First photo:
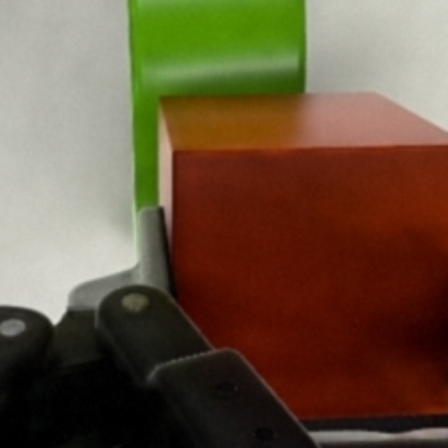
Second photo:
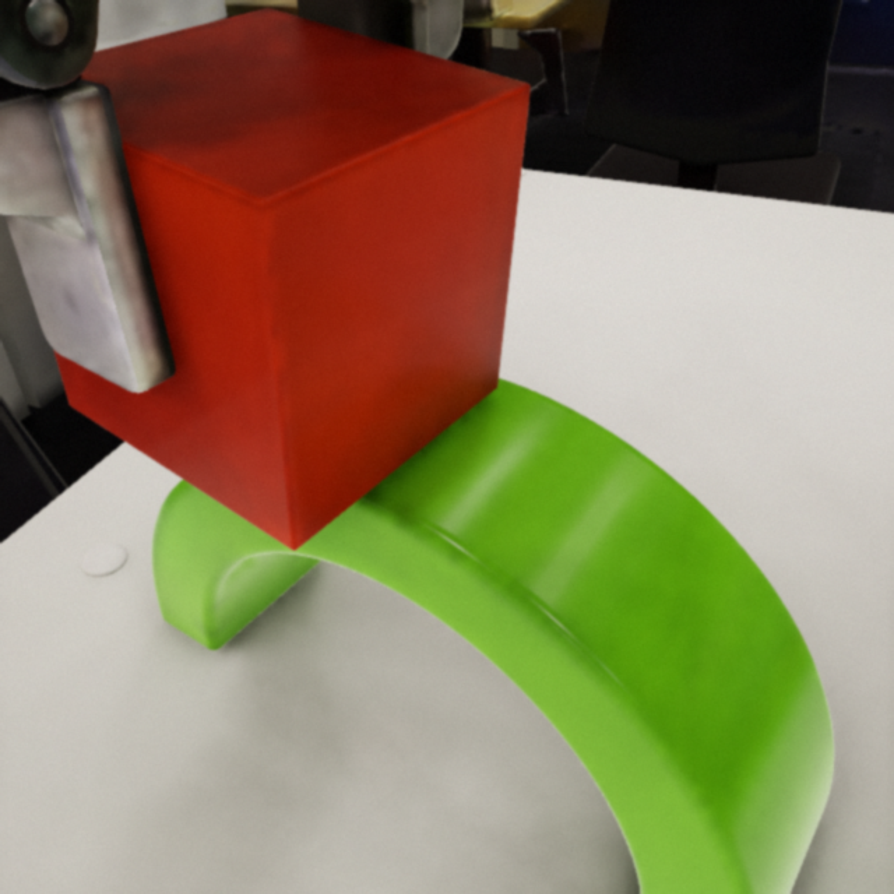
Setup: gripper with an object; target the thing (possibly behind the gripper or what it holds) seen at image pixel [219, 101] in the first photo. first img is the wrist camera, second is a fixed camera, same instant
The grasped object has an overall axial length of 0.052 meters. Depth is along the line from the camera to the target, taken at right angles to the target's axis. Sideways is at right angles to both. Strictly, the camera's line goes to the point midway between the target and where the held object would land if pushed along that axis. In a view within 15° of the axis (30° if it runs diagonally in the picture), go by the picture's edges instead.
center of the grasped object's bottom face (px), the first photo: (265, 198)
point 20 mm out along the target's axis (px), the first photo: (231, 129)
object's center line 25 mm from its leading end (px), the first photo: (286, 235)
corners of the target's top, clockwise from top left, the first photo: (130, 53), (308, 45), (304, 147), (134, 154)
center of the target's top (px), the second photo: (439, 431)
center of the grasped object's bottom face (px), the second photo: (291, 396)
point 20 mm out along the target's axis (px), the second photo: (434, 324)
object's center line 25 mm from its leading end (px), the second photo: (282, 263)
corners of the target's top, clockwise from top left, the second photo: (302, 470), (449, 357), (564, 395), (427, 526)
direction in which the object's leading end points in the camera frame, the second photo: [-0.06, 0.76, 0.65]
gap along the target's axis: 4.4 mm
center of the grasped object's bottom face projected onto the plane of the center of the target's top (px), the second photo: (295, 418)
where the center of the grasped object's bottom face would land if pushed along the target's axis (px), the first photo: (262, 191)
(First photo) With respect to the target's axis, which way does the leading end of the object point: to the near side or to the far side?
far side
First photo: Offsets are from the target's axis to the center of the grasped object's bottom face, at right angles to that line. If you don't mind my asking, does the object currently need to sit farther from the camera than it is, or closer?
closer
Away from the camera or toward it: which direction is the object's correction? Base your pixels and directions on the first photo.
Toward the camera.
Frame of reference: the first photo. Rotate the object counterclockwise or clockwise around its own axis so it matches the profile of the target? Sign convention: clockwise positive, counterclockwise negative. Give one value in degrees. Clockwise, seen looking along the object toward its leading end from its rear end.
-1
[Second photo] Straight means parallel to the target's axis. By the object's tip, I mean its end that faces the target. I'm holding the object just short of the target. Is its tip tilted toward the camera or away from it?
Away from the camera.
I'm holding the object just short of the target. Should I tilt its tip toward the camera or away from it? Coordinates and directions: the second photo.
Toward the camera.
